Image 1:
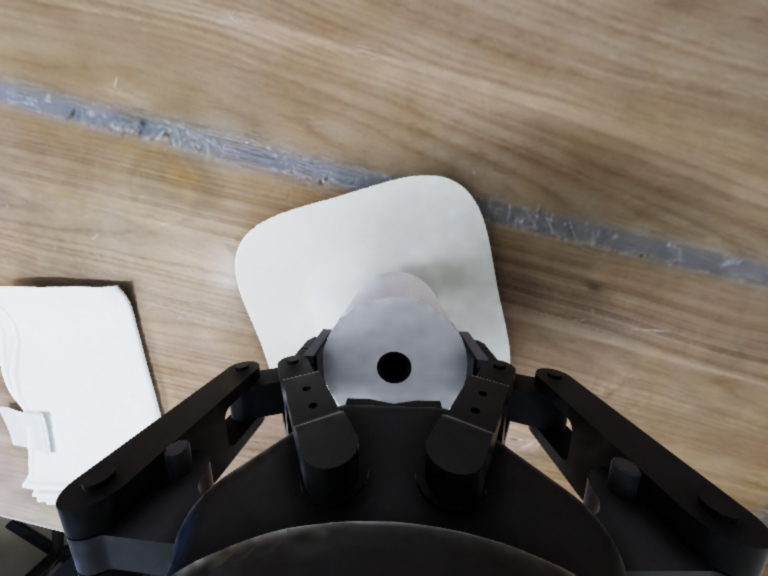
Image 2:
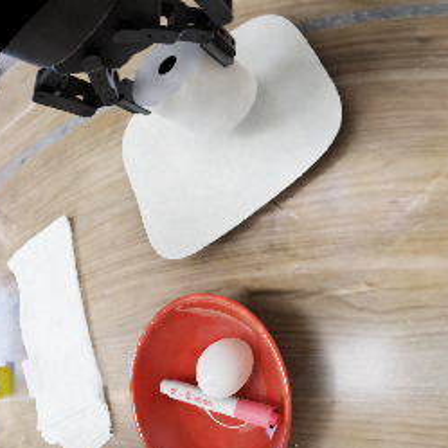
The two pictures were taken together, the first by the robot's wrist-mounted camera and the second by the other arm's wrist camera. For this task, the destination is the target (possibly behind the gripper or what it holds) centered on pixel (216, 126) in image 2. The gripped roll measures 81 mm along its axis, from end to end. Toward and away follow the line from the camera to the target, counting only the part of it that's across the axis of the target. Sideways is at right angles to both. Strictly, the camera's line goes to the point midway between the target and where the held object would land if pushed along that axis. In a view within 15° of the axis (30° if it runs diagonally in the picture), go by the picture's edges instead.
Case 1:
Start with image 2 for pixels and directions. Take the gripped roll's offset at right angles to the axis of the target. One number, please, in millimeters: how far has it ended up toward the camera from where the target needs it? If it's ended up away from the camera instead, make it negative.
+2.2 mm

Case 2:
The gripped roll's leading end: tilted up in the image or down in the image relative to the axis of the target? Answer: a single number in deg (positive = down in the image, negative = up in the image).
-1.3
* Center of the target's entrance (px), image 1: (375, 318)
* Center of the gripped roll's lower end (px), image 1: (395, 315)
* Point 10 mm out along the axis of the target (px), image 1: (374, 322)
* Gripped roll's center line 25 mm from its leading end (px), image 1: (394, 326)
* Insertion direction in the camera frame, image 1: [0.04, -0.18, 0.98]
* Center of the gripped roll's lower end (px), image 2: (221, 103)
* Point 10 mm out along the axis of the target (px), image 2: (211, 122)
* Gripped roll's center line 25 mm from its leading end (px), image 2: (206, 92)

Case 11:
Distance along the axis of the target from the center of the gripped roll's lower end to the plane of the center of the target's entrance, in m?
Hard to tell at this size: about 0.0030 to 0.0470 m. A closer look would settle it.
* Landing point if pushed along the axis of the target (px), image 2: (232, 111)
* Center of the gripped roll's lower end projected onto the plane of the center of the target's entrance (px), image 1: (394, 309)

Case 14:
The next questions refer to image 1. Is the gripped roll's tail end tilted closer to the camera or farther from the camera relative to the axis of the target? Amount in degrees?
1.6° farther

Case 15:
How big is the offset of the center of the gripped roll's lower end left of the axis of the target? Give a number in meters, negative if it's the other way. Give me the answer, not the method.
-0.0160
